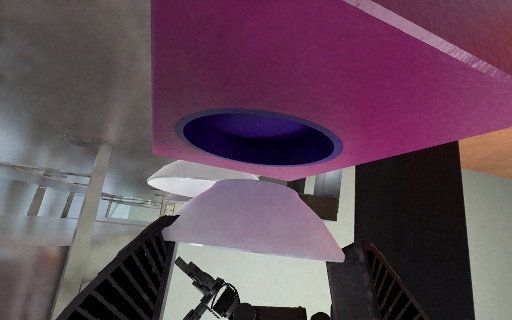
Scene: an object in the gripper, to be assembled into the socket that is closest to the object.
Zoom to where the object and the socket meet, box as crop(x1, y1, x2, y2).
crop(110, 40, 390, 320)
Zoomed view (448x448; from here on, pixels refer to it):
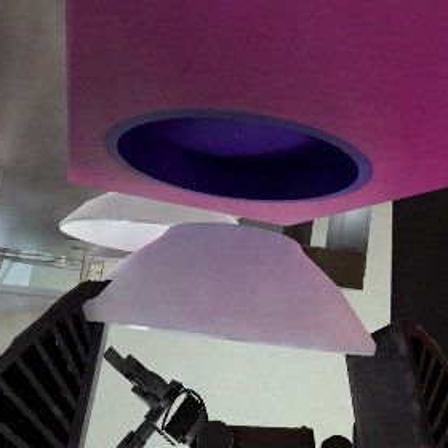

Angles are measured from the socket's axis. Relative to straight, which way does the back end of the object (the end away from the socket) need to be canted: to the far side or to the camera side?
Far side

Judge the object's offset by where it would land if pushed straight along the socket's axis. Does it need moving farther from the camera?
No.

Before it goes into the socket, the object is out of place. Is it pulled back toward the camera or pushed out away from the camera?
Pushed out
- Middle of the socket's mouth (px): [236, 169]
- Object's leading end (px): [232, 242]
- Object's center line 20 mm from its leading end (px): [223, 321]
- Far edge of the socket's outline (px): [233, 198]
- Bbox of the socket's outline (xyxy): [117, 117, 359, 200]
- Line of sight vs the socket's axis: 72°
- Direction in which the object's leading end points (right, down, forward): [0.11, -0.93, 0.35]
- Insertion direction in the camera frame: [0.12, -0.96, 0.26]

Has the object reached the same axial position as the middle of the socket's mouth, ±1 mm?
No
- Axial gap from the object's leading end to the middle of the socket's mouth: 19.2 mm
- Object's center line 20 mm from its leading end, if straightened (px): [223, 321]
